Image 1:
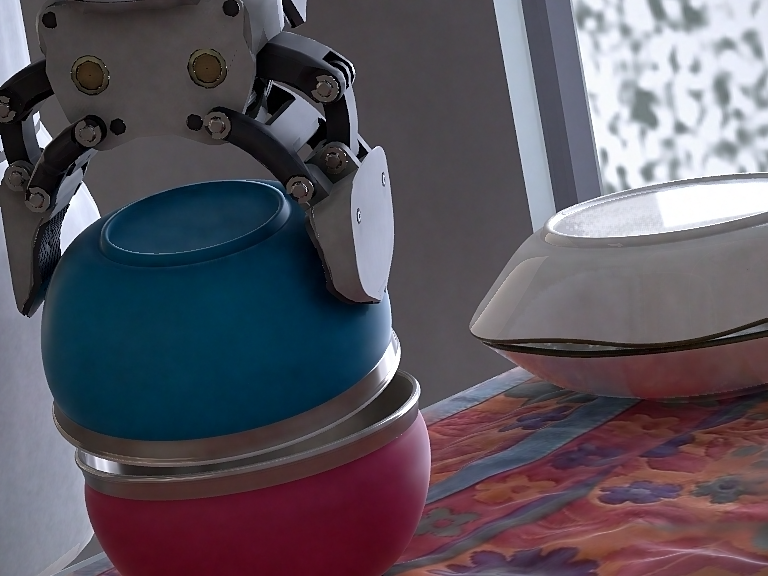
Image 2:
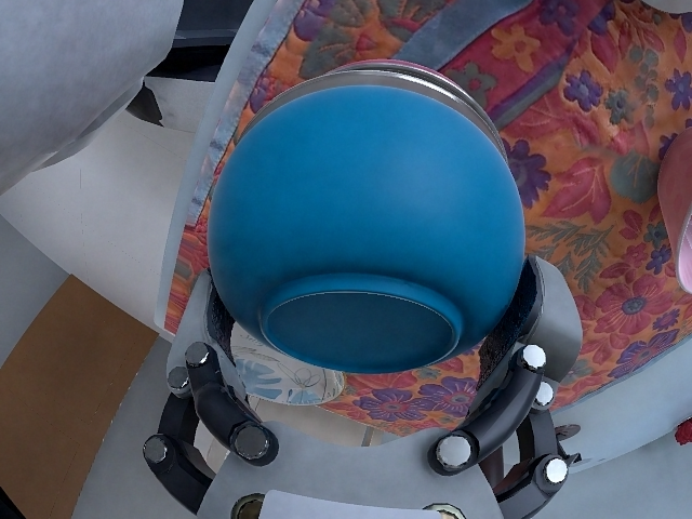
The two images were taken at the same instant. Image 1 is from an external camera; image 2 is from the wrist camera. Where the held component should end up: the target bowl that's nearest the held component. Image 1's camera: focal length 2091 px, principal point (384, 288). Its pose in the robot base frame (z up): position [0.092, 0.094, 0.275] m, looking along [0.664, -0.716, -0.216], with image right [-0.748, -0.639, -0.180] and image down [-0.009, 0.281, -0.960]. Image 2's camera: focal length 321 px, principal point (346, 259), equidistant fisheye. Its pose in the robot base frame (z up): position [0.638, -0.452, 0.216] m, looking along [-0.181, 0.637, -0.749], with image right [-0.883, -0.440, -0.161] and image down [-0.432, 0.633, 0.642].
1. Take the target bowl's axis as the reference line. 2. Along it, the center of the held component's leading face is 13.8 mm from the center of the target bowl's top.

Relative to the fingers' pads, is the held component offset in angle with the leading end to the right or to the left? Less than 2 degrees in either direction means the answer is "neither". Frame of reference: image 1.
neither
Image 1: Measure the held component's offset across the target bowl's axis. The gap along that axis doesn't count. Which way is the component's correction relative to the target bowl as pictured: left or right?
Right
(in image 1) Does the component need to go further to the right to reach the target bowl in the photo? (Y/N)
Y
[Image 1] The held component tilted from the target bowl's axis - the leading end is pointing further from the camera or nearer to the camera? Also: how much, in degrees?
further, 12 degrees
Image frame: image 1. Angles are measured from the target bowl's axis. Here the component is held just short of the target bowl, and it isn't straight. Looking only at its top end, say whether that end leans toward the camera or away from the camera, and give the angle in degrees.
Toward the camera, 12°
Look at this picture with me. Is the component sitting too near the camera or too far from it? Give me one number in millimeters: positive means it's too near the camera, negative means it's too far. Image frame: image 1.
-3 mm
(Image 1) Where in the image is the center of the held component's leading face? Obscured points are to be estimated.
(227, 378)
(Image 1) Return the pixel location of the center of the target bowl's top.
(247, 415)
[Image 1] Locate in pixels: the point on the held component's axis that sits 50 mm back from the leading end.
(199, 248)
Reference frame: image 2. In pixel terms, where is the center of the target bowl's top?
(381, 195)
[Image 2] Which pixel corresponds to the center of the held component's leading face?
(367, 208)
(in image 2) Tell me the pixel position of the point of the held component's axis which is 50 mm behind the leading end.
(361, 310)
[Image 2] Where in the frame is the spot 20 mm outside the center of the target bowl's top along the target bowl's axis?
(377, 219)
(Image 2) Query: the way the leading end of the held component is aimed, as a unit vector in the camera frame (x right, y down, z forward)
[0.09, -0.78, 0.62]
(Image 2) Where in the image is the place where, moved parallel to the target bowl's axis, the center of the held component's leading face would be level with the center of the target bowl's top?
(371, 193)
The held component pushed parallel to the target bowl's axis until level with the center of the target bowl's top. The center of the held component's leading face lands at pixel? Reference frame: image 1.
(234, 416)
